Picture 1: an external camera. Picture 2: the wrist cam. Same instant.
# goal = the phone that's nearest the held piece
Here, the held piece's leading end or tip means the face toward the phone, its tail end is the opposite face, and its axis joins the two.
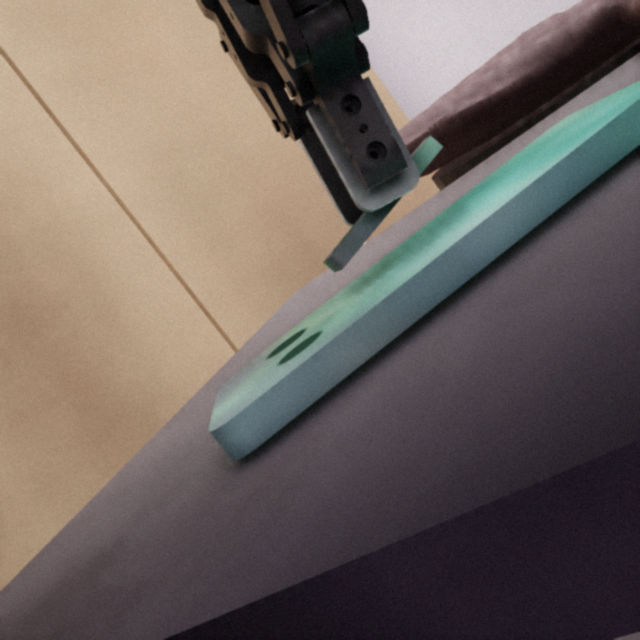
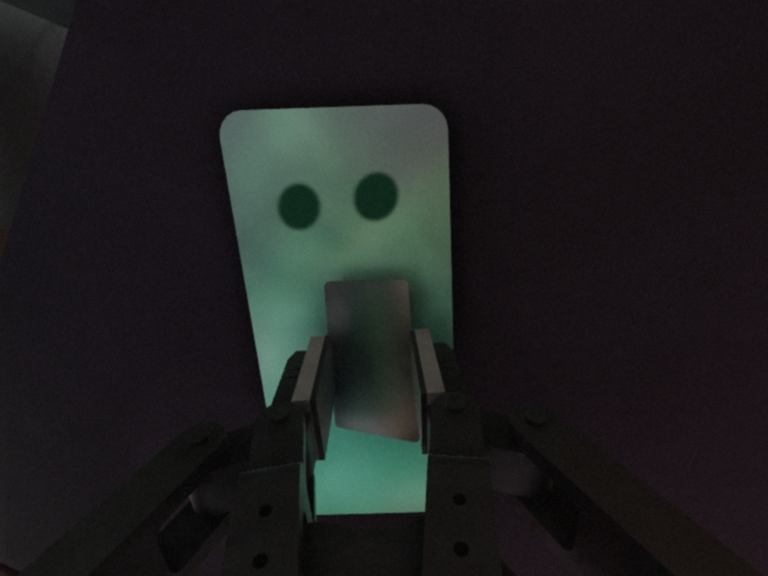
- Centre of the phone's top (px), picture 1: (421, 244)
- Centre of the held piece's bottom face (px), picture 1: (391, 205)
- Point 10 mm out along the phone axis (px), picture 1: (403, 220)
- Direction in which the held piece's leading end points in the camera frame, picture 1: [0.77, 0.64, 0.08]
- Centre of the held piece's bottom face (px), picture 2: (372, 359)
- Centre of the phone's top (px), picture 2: (352, 338)
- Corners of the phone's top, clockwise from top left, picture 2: (214, 112), (447, 90), (460, 513), (284, 515)
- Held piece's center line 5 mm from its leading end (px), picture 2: (372, 362)
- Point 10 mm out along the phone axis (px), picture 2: (349, 348)
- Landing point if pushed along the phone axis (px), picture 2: (376, 341)
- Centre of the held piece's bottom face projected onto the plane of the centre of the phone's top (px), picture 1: (418, 242)
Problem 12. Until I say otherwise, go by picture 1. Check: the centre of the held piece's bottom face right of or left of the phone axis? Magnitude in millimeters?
0 mm
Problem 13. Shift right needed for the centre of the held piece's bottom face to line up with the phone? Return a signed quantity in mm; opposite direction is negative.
0
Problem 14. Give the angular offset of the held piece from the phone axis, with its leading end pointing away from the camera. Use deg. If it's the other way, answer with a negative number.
0
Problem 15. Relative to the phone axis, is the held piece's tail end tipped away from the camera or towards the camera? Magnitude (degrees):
0°
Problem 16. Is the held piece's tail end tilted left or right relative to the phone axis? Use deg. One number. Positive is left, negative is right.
+13
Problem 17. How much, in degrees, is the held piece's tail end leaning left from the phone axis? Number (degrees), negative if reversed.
+13
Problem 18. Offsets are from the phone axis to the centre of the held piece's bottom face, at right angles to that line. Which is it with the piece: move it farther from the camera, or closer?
Move it closer to the camera, 10 mm.
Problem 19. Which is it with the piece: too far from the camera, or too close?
Too far from the camera, 10 mm.
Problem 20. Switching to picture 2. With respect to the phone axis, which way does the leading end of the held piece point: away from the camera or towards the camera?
Away
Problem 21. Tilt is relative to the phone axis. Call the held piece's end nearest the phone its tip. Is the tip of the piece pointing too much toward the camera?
No
